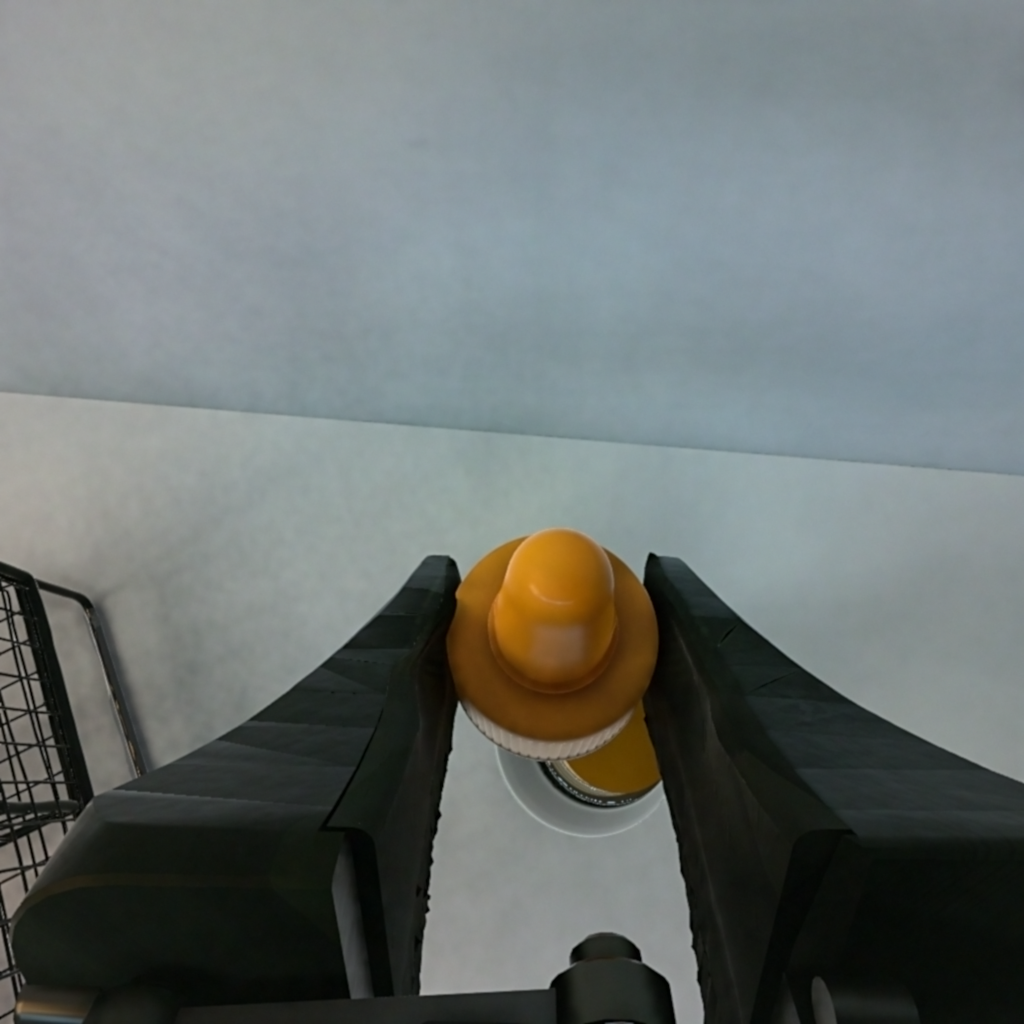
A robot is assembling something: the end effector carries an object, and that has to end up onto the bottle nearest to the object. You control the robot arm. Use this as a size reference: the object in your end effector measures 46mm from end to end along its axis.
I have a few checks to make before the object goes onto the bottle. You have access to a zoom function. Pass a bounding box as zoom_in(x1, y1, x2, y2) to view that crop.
zoom_in(310, 480, 810, 980)
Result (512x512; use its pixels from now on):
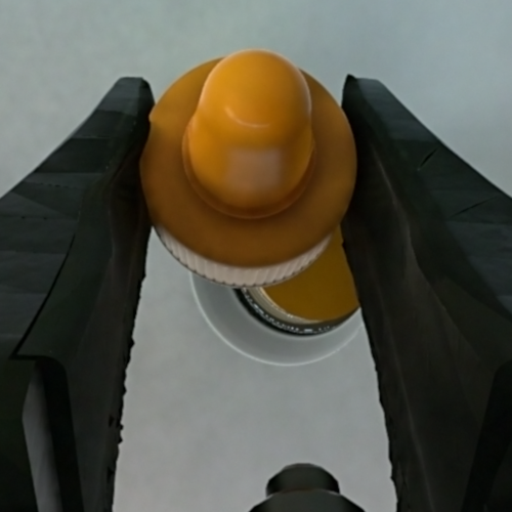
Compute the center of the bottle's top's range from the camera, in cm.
15.4 cm
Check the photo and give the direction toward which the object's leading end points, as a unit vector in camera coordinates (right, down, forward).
[0.01, 0.40, 0.92]
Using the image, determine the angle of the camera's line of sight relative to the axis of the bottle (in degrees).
7.8°
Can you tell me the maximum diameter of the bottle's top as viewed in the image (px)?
133 px
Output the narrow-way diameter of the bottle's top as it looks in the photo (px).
125 px
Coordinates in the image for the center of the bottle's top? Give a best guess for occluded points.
[315, 252]
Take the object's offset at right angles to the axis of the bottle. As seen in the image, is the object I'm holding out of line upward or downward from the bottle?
upward
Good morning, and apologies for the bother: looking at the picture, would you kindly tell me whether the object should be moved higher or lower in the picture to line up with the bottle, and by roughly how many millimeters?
Lower, by 9.5 mm
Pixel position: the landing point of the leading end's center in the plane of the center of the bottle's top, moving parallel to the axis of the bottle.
[237, 204]
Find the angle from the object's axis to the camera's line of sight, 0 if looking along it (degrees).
12.0°
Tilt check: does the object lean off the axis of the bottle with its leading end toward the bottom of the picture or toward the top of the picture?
Down
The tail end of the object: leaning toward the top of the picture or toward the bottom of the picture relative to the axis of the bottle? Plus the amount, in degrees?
Up, 4.9°
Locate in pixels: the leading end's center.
[243, 184]
